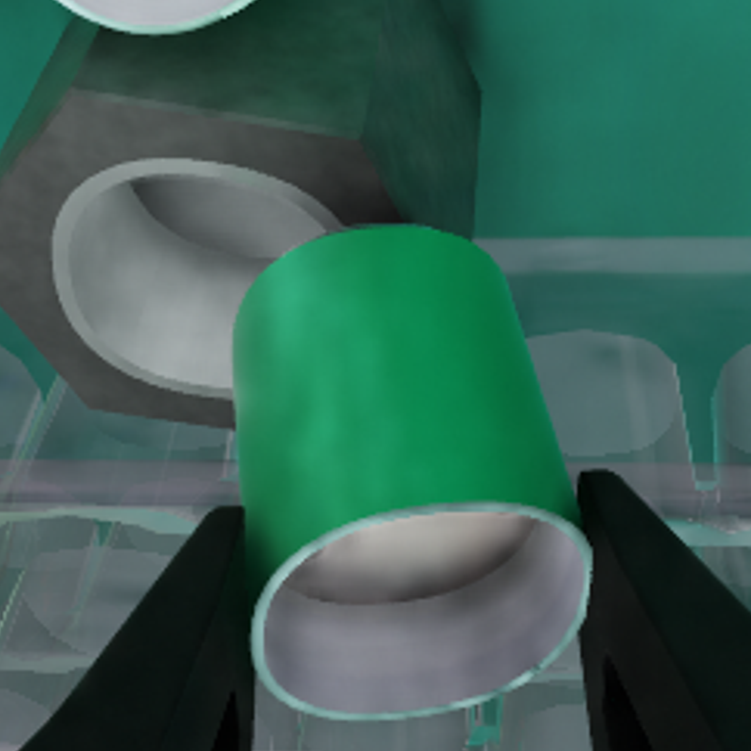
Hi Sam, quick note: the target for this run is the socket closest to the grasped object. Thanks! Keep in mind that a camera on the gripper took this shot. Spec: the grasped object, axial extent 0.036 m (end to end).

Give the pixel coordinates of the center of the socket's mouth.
(209, 289)
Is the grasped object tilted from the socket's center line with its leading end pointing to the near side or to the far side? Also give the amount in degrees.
4 degrees to the far side
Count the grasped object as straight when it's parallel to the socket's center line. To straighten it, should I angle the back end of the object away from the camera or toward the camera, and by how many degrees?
Away from the camera, 4 degrees
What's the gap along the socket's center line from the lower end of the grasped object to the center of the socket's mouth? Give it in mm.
3 mm
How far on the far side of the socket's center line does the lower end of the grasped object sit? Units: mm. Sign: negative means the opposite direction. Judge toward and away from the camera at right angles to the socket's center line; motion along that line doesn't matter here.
-5
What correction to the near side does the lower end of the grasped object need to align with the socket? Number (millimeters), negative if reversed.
-5
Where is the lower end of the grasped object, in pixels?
(366, 310)
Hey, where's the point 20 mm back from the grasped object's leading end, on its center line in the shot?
(396, 466)
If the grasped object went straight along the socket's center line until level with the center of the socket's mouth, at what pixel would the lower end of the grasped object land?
(369, 290)
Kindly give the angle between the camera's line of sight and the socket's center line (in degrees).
48
